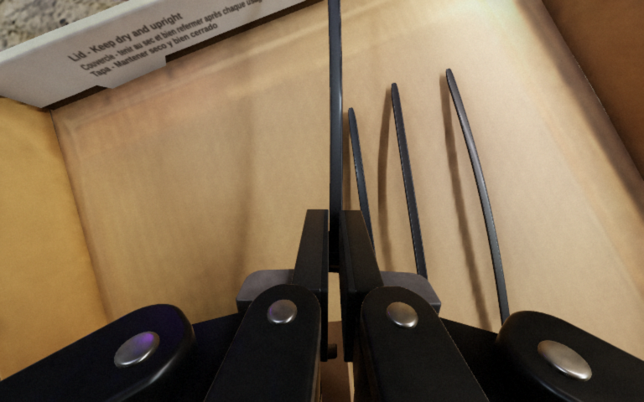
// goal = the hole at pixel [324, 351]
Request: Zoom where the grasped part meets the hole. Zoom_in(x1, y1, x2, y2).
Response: zoom_in(240, 150, 490, 400)
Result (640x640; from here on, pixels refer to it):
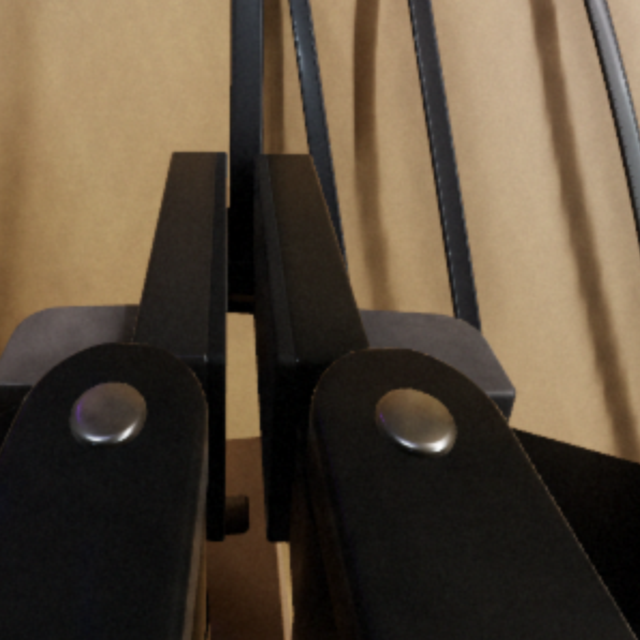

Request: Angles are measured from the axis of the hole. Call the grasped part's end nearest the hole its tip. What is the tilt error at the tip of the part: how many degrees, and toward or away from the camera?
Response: 8.3° toward the camera

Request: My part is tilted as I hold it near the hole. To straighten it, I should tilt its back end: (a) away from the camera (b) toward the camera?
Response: b

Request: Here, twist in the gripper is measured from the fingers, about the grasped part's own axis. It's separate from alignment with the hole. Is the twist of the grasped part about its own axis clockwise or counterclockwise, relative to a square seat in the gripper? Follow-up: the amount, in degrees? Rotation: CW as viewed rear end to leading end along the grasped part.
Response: 11.7 deg clockwise

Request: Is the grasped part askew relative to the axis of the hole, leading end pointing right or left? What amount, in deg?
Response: 6.2 deg left

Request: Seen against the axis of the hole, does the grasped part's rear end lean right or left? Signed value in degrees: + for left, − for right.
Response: -6.2

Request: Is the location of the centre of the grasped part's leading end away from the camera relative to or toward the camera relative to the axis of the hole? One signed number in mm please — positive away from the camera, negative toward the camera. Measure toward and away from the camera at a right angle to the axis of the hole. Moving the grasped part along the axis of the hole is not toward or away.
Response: 0.2

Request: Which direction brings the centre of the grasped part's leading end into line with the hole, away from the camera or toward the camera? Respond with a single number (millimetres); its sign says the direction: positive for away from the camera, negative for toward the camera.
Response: -0.2

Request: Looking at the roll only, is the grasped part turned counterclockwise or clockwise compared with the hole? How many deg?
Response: 10.2 deg clockwise

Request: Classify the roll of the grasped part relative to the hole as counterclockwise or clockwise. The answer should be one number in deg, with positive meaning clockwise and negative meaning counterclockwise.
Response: 10.2

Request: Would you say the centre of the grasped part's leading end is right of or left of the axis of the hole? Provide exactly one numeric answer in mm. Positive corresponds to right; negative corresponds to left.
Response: 7.2

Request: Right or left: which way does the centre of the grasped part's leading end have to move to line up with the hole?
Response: left

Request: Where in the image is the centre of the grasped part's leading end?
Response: [243, 311]

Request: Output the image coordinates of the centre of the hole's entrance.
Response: [216, 515]

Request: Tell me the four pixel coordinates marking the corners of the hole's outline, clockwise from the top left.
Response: [186, 499], [248, 494], [249, 533], [181, 538]

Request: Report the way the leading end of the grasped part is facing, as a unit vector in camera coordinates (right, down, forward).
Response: [0.02, 1.00, -0.04]

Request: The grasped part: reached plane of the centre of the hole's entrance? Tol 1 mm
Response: no

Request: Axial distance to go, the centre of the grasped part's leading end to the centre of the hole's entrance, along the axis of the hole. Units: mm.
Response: 28.9 mm

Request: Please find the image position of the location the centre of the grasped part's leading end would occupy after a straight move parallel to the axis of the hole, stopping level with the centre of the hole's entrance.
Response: [267, 506]

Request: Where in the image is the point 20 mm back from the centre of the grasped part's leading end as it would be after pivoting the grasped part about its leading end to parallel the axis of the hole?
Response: [225, 166]
